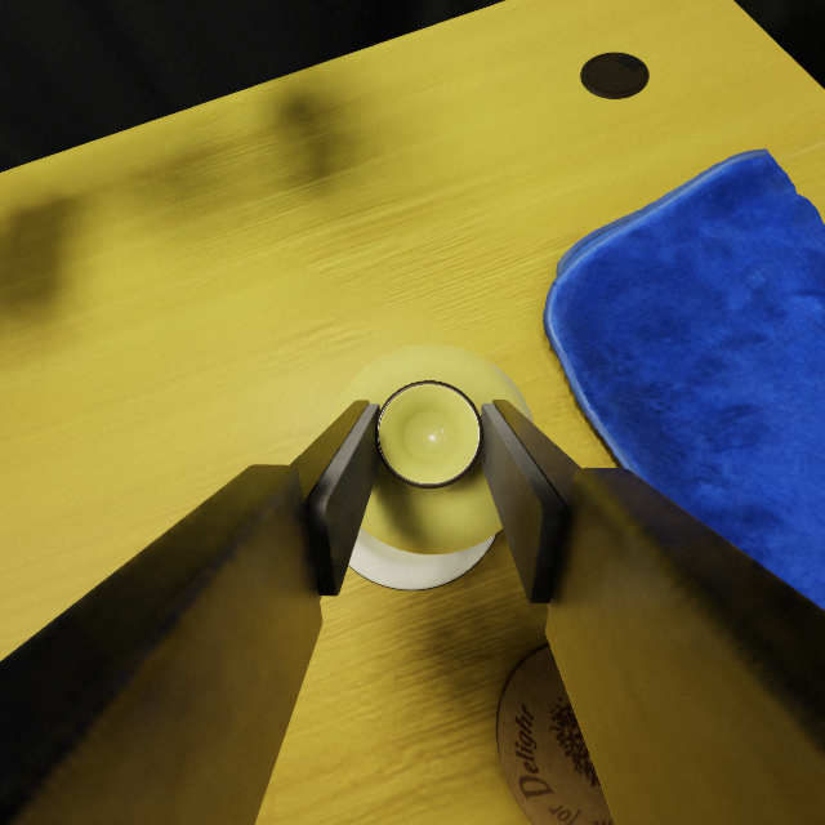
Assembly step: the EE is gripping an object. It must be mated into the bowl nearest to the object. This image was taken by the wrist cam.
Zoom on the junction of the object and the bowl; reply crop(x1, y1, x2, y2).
crop(290, 230, 720, 660)
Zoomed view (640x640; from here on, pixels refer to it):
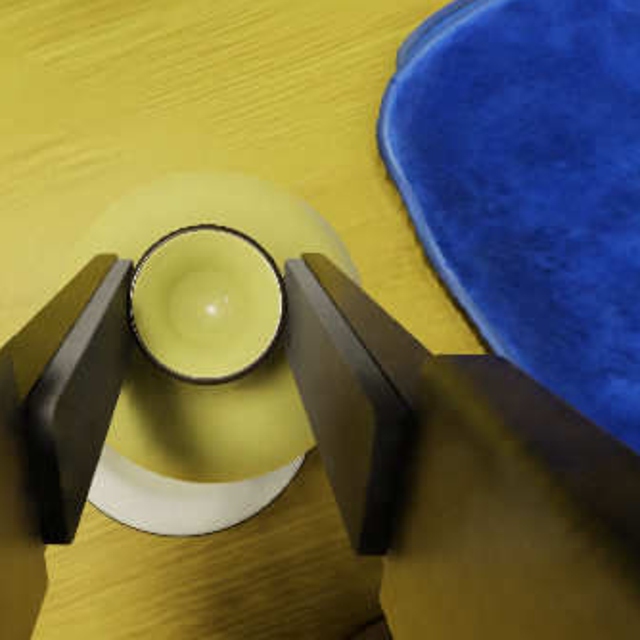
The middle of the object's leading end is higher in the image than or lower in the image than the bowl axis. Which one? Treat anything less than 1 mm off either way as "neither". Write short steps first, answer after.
Leading end at (207,317), bowl at (177,379)
Gap along the axis ≈ 36.7 mm
Pushed straight in, it lands at (209,332)
Its miss has a component of 47.6 px up in the image
Scale that way ≈ 3.15 px/mm
Offset = 47.6 / 3.15 = 15.1 mm
Answer: higher
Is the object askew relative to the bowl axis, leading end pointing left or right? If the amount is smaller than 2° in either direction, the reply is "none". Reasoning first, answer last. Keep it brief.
Leading end at (207,317)
30 mm back along its center line: (205,303)
If it were straight, that would be at (203,294)
The difference has a component of 2.1 px right
At about 5.63 px/mm, that's 2.1 / 5.63 = 0.4 mm
Its tail end leans asin(0.4 / 30) = 1° that way, so its leading end points left
Answer: none
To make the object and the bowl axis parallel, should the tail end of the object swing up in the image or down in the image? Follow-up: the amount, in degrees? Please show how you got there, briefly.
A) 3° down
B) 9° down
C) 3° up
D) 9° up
Leading end at (207,317)
30 mm back along its center line: (205,303)
If it were straight, that would be at (203,294)
The difference has a component of 8.8 px down in the image
At about 5.55 px/mm, that's 8.8 / 5.55 = 1.6 mm
Its tail end leans asin(1.6 / 30) = 3° that way, so its leading end points up in the image
Answer: C
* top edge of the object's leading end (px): (205,171)
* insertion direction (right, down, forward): [0.08, 0.23, 0.97]
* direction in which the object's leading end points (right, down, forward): [0.06, 0.18, 0.98]
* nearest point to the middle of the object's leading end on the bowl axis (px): (165,380)
